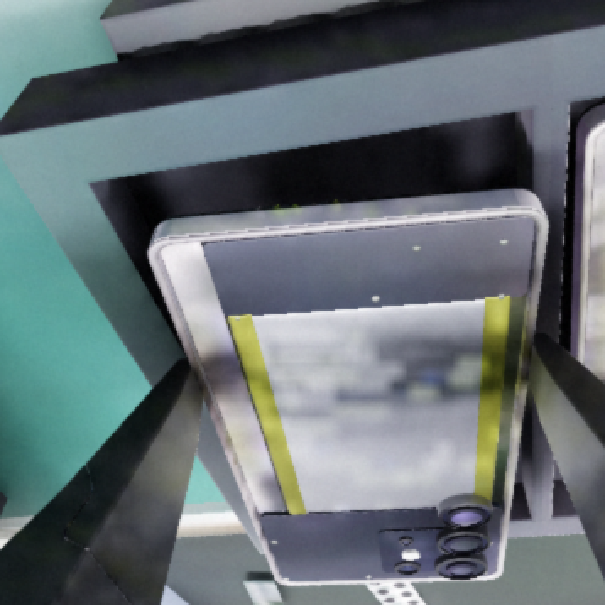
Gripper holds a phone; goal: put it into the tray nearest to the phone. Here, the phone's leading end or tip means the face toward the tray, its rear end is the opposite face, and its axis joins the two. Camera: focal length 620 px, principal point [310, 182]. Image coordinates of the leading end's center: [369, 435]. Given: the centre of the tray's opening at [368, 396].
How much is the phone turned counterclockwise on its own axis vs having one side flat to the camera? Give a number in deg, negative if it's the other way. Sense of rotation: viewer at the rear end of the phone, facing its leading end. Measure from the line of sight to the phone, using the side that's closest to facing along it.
2.2
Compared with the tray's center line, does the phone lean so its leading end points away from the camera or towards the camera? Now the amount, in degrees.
1.4 degrees away
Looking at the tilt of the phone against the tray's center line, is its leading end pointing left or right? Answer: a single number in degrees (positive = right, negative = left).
-0.4
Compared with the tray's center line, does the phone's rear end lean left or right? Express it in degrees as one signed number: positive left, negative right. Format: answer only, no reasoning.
-0.4
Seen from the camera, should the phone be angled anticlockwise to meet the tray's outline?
Yes
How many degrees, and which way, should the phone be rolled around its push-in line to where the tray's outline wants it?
5.0° counterclockwise.
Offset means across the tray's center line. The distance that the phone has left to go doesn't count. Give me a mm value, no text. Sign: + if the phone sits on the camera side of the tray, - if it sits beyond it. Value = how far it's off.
-3.8
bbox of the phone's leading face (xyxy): [150, 181, 539, 567]
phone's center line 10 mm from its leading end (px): [372, 469]
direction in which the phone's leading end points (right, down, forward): [0.02, -0.60, 0.80]
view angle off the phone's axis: 59.3 degrees
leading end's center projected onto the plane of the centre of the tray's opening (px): [368, 403]
